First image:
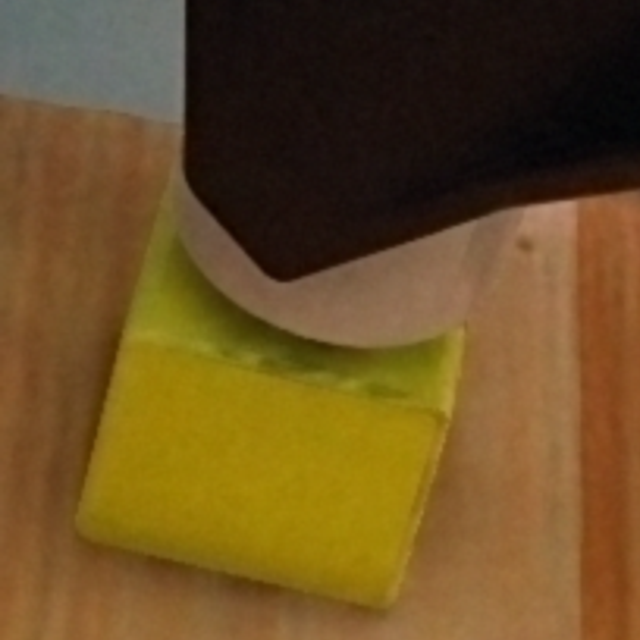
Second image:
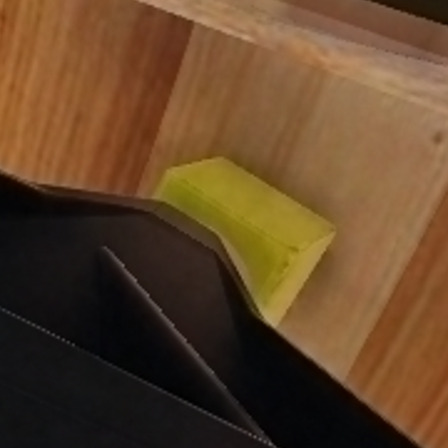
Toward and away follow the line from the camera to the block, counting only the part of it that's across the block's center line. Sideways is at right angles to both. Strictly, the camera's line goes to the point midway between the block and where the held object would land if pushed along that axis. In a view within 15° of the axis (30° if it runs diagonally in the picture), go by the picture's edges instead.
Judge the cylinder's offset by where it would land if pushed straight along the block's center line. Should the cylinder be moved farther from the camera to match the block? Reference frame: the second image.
No

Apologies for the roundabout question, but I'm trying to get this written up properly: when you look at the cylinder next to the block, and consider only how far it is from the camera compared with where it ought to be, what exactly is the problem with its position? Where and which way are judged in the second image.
It's too far from the camera

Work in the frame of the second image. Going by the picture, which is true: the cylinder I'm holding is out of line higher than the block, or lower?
lower

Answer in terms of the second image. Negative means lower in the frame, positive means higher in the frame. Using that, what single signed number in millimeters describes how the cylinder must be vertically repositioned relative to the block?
+2 mm

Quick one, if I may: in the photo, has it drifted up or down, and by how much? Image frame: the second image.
Down, 2 mm
